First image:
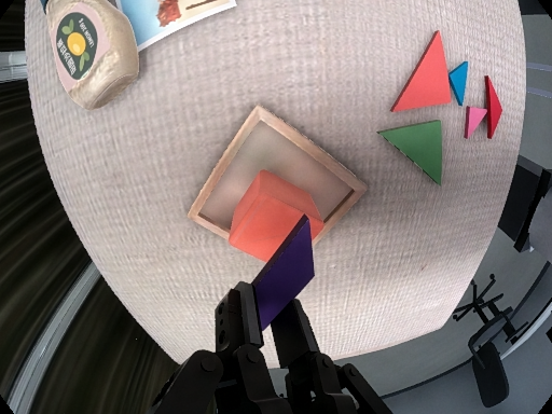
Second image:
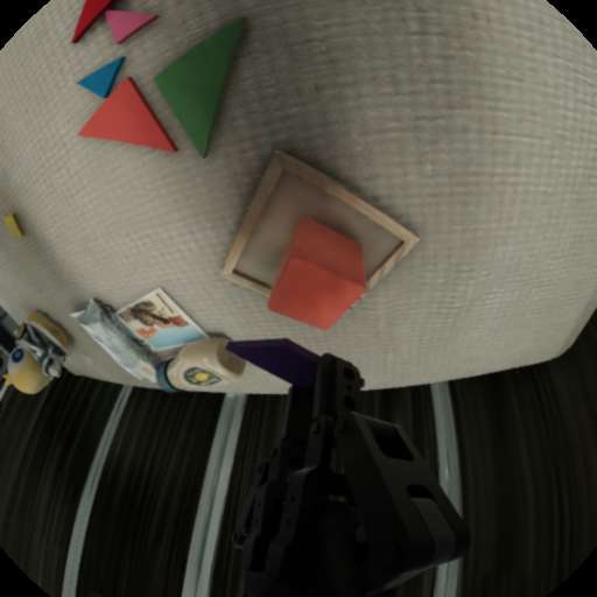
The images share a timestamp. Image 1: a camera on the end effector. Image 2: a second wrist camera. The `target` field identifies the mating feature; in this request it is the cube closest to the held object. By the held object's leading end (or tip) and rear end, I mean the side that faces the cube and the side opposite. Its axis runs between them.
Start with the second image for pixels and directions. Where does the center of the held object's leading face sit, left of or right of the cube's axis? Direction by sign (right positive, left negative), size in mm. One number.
-5.8
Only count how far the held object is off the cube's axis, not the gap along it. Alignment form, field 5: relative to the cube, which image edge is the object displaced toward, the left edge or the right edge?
Left edge
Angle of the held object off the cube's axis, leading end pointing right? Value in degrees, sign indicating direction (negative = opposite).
6.1
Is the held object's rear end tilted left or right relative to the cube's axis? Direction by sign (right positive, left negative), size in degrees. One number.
-6.1
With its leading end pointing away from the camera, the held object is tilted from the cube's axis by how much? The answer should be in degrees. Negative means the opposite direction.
10.4
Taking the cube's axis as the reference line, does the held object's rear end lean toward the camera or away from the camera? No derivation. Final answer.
Toward
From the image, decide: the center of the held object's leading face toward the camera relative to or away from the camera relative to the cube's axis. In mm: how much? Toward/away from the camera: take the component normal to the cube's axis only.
Away, 0.9 mm
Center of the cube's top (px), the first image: (275, 236)
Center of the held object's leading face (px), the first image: (279, 279)
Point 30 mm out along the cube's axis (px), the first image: (277, 265)
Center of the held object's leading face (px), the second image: (296, 361)
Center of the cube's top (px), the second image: (312, 300)
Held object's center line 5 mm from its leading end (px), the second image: (294, 368)
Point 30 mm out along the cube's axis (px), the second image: (309, 336)
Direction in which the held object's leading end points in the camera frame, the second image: [0.20, -0.56, 0.80]
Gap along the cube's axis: 47.3 mm
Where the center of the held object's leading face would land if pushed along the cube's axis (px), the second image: (304, 300)
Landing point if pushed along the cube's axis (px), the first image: (275, 229)
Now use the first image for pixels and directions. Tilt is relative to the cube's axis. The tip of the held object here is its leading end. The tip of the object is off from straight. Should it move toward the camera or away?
toward
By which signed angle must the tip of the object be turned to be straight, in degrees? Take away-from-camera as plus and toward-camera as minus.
-3.4°
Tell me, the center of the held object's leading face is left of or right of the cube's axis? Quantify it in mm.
Right, 0.5 mm
